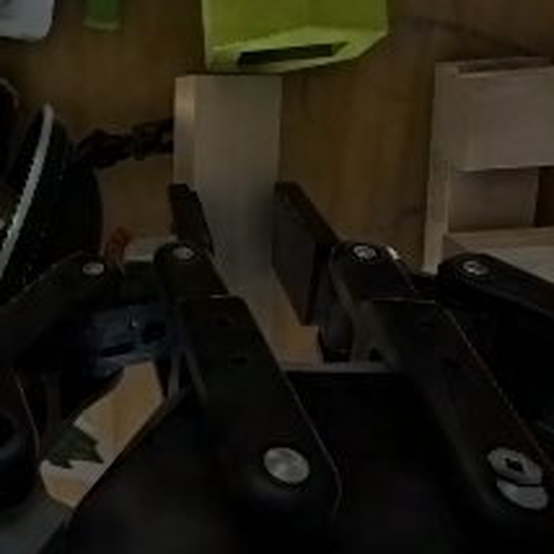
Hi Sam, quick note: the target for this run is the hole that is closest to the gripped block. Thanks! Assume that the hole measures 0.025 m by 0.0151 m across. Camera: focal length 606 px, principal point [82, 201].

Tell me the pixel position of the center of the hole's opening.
[289, 54]
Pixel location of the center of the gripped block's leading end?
[227, 76]
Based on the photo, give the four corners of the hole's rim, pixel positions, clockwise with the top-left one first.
[242, 51], [350, 41], [332, 56], [234, 66]
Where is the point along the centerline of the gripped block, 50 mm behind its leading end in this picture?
[221, 258]
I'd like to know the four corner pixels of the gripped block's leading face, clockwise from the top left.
[174, 77], [195, 74], [282, 75], [255, 77]
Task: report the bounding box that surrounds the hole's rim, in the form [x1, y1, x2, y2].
[234, 41, 350, 66]
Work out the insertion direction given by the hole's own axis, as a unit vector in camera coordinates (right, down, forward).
[-0.07, -1.00, 0.02]
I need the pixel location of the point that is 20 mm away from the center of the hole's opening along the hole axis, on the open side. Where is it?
[294, 133]
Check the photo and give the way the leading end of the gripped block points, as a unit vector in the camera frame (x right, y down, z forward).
[0.00, -0.99, -0.16]
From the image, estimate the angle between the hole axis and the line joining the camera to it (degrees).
77.4 degrees
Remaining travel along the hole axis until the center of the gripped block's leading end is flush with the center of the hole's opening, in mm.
3 mm
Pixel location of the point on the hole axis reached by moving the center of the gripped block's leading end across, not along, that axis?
[289, 64]
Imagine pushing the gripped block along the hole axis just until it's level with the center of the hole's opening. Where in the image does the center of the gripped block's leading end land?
[226, 66]
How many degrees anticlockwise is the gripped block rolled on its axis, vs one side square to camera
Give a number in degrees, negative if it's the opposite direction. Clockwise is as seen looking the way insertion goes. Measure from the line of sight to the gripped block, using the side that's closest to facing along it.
-25.7
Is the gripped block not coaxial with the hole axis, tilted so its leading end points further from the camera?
no
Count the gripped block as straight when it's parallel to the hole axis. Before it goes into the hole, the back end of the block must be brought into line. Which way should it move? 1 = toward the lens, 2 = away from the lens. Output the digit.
1
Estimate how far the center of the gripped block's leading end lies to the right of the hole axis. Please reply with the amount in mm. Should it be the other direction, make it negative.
-16
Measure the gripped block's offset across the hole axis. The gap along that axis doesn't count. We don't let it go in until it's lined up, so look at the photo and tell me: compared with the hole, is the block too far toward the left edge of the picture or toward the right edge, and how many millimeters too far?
Toward the left edge, 16 mm
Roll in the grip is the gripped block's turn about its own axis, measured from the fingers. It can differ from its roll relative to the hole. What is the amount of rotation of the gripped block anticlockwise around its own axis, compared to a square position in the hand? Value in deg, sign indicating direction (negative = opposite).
-15.1
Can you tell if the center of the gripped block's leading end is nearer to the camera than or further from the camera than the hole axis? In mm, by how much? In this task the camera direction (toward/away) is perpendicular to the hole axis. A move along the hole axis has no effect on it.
Unclear from this view: probably between 4 mm nearer and 8 mm further. I'd look again from closer, or from another side.
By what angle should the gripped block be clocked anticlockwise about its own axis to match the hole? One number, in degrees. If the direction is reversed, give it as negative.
20.0
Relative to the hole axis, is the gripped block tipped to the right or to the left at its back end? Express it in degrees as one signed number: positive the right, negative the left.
-6.2
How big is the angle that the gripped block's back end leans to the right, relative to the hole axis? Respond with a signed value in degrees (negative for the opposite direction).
-6.2
